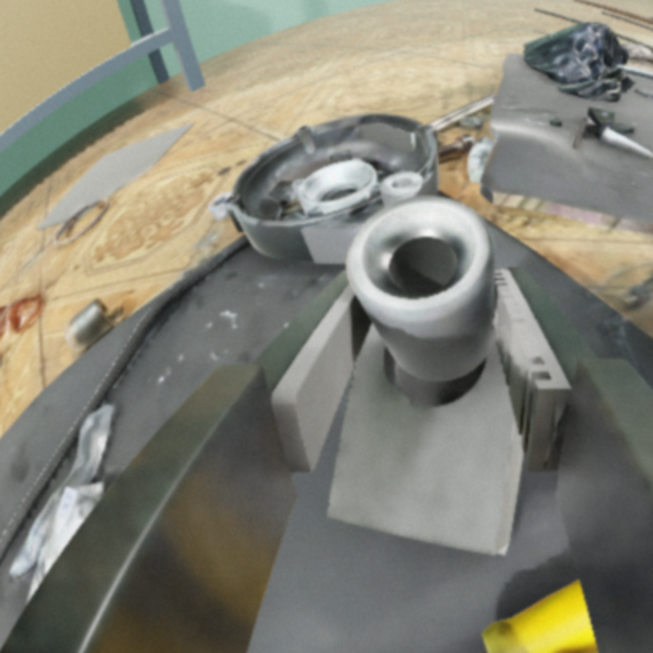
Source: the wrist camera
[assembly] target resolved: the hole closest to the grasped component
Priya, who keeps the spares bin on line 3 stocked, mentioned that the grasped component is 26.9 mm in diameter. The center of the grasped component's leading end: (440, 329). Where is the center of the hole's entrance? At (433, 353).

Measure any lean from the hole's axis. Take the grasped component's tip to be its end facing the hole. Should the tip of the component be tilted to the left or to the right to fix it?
The tip should be tilted to the right.
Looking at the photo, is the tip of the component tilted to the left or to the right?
To the left.
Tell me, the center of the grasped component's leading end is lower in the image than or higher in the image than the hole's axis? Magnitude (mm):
Higher, 2.9 mm
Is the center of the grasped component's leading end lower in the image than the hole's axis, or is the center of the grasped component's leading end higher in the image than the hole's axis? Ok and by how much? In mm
Higher, 2.9 mm
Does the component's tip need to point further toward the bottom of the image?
No
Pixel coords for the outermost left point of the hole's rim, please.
(383, 357)
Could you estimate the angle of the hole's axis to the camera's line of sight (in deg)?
25 deg
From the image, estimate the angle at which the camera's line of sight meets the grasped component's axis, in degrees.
26 deg
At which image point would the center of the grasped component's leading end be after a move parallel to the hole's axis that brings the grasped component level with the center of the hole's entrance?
(449, 341)
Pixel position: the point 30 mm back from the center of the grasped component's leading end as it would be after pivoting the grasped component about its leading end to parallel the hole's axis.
(395, 272)
